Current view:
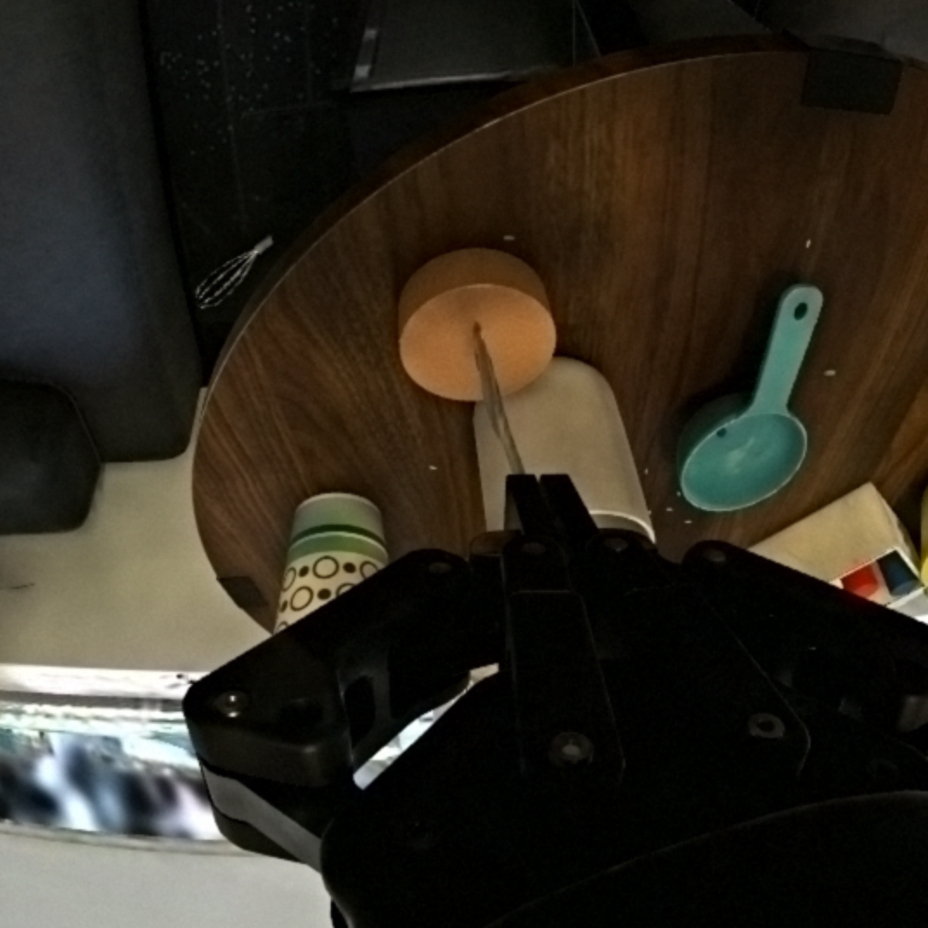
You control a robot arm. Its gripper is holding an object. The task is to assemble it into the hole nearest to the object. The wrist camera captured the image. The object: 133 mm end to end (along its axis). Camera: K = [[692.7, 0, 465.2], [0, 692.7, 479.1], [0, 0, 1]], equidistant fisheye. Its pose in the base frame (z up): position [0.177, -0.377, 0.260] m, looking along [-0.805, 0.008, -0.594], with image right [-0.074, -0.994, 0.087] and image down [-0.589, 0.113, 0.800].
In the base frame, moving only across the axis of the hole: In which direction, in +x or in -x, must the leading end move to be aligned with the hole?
-x

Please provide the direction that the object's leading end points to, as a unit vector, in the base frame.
[-0.41, 0.04, -0.91]

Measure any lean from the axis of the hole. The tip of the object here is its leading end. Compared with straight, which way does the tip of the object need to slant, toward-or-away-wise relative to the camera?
Toward the camera

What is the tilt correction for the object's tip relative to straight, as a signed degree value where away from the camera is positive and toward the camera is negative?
-24°

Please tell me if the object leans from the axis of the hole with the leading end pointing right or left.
Left

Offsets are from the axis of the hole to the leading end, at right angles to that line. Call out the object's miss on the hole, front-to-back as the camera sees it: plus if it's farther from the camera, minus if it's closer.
-23 mm

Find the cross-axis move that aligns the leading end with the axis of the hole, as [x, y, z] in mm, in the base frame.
[-22.6, -0.7, 0.0]

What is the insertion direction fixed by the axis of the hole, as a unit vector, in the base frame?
[0.00, 0.00, -1.00]
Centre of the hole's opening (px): [478, 347]
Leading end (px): [482, 367]
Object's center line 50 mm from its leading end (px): [499, 417]
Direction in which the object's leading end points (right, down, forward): [-0.09, -0.48, 0.87]
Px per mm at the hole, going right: 2.2
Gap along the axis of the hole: 36 mm
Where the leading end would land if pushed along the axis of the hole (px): [473, 310]
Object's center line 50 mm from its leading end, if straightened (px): [497, 466]
